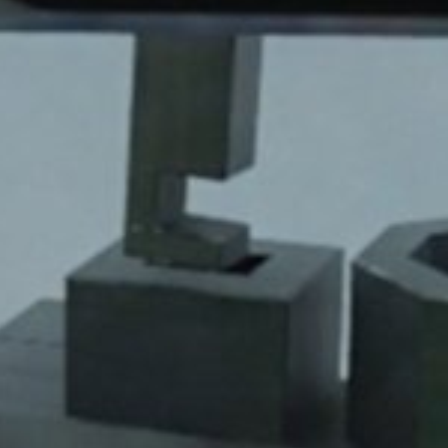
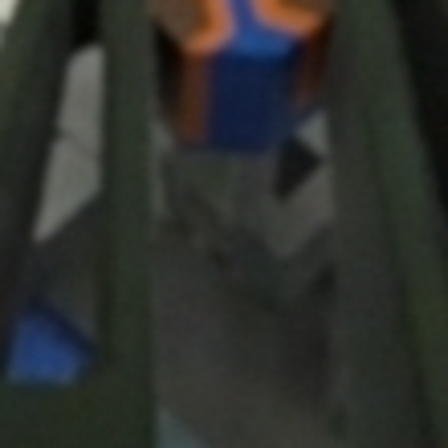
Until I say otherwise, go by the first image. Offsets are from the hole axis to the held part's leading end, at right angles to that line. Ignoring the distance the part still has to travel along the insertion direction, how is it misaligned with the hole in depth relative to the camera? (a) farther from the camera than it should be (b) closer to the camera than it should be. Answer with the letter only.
b
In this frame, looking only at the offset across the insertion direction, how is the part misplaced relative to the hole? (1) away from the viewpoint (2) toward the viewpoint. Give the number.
2
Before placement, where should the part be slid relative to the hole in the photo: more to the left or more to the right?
It should be slid more to the right.
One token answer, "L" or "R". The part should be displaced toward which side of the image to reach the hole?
R
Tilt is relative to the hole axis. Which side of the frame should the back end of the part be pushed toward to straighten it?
Left
